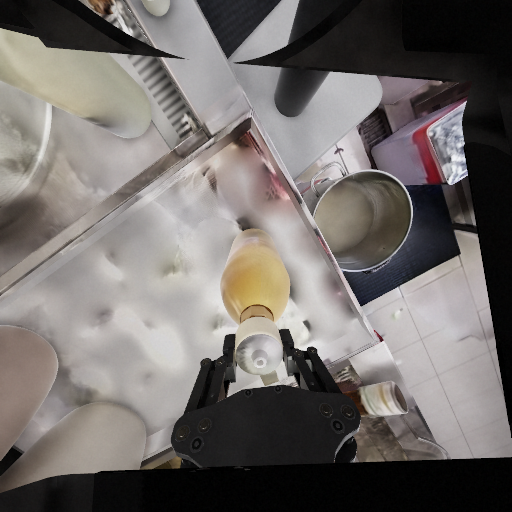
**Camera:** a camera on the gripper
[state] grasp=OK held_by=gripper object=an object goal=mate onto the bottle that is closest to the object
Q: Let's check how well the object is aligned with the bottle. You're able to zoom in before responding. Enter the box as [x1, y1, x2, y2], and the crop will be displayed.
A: [190, 280, 300, 390]
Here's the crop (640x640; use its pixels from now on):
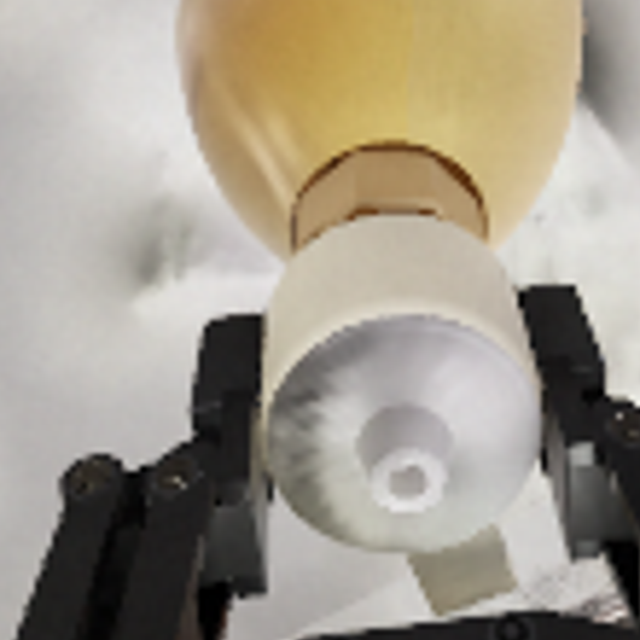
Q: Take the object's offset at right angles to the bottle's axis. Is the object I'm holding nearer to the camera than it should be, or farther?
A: It's nearer than it should be.
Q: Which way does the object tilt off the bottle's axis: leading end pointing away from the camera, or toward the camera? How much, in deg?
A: away, 5°
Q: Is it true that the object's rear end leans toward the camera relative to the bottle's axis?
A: yes
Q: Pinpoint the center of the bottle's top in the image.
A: (390, 280)
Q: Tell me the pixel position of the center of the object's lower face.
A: (393, 324)
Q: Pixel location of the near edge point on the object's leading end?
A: (385, 208)
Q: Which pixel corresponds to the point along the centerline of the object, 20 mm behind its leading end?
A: (401, 418)
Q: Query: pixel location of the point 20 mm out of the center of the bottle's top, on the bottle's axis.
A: (397, 372)
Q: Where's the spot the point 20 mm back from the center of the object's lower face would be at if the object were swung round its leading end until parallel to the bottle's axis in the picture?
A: (401, 429)
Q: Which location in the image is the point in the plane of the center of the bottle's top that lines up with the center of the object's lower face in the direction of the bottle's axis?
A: (389, 270)
